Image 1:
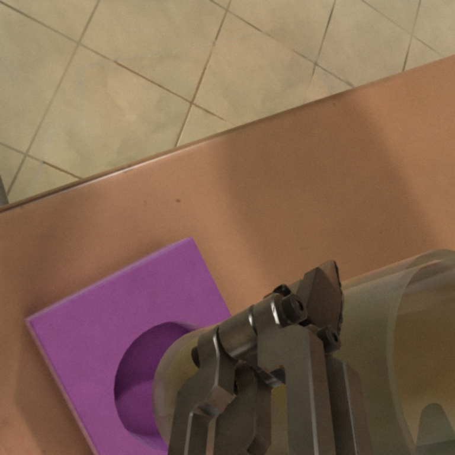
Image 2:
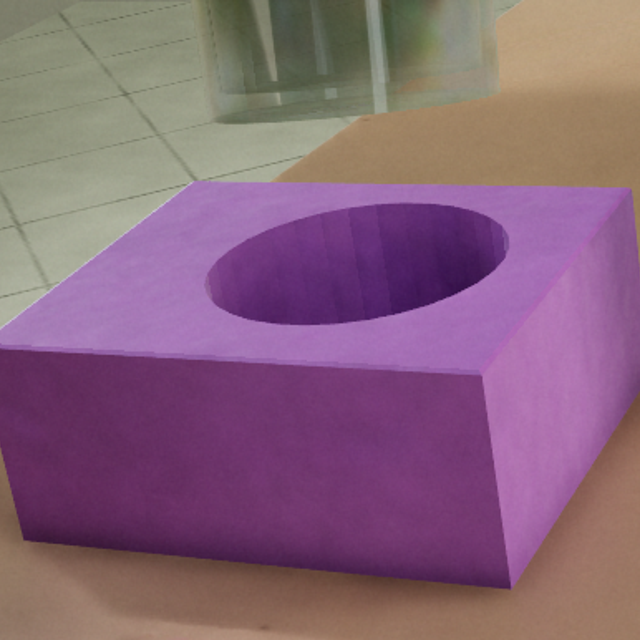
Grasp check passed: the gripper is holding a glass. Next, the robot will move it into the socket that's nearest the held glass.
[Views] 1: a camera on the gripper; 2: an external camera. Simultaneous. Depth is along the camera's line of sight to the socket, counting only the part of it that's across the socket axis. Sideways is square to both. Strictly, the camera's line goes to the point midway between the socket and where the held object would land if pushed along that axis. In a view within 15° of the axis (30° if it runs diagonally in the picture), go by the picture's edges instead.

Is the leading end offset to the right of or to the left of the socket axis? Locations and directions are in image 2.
right
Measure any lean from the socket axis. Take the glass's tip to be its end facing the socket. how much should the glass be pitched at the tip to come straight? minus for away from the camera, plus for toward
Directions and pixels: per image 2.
-13°
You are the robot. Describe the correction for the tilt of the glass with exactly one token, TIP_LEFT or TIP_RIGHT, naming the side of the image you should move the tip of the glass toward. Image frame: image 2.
TIP_RIGHT
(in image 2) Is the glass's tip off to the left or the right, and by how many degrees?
The left, 3°
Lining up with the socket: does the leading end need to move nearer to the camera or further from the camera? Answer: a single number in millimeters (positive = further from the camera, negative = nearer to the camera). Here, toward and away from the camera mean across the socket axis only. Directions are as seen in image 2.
-2
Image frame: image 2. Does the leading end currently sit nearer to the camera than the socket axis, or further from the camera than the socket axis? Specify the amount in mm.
further, 2 mm
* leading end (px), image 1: [210, 394]
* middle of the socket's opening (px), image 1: [176, 384]
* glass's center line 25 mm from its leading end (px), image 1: [240, 392]
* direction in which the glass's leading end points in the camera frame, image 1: [-0.56, 0.29, 0.78]
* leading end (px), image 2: [354, 105]
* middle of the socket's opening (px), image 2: [356, 260]
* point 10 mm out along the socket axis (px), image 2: [350, 217]
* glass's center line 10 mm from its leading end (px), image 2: [349, 58]
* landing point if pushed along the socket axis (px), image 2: [378, 252]
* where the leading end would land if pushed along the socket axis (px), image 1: [186, 385]
